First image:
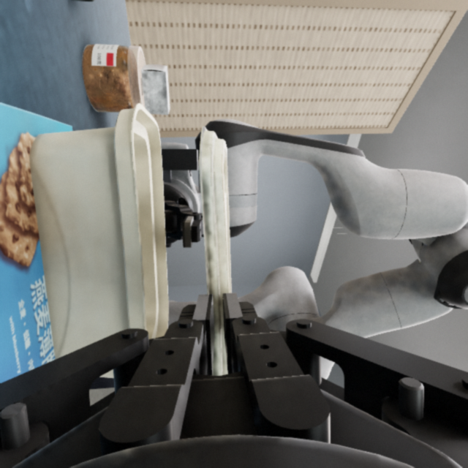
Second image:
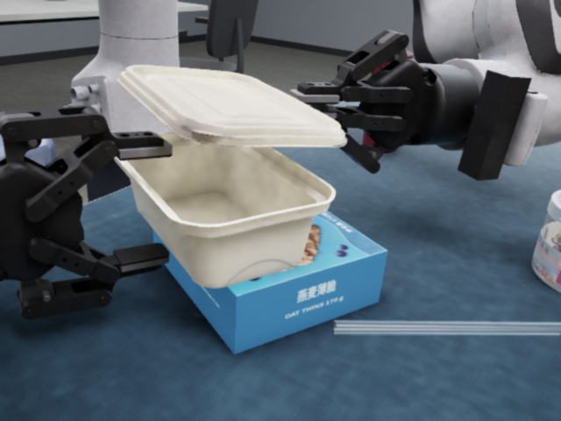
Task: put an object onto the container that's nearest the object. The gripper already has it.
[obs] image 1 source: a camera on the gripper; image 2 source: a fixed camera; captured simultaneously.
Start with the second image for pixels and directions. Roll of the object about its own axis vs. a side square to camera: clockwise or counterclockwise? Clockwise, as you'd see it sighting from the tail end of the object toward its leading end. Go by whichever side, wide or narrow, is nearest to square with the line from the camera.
Counterclockwise

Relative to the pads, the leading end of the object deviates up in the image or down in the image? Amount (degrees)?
Down, 87°

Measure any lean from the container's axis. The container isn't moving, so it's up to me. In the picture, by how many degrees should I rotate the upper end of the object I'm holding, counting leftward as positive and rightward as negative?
6°

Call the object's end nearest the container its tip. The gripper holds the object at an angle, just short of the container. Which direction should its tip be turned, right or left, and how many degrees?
Right, 6 degrees

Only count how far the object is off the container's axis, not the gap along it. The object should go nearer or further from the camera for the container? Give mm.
Nearer, 23 mm.

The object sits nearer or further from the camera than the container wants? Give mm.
Further, 23 mm.

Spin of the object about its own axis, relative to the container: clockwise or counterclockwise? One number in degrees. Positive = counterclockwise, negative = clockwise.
-2

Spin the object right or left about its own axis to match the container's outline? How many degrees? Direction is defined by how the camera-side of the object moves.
Right, 2°

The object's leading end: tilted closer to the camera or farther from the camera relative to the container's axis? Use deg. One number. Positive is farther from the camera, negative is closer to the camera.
-1

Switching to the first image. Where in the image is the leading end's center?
(213, 276)

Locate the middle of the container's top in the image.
(157, 247)

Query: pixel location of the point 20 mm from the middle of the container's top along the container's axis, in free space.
(185, 246)

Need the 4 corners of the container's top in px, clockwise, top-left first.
(130, 90), (161, 126), (169, 322), (151, 425)

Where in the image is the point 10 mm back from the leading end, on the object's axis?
(228, 275)

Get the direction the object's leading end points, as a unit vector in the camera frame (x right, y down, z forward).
[-1.00, 0.03, 0.00]

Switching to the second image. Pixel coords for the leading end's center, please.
(225, 108)

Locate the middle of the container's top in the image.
(215, 166)

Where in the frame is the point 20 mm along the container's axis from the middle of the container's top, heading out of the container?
(215, 140)

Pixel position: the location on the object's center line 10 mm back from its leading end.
(227, 95)

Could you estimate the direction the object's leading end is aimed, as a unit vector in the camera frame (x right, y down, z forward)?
[-0.17, 0.90, 0.40]

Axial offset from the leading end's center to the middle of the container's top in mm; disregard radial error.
39 mm

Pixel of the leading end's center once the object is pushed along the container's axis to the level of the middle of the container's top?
(224, 156)

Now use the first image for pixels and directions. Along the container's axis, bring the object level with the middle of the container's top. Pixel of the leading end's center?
(155, 278)

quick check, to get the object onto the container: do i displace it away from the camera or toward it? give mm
away from the camera, 11 mm

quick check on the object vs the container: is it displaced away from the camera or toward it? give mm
toward the camera, 11 mm
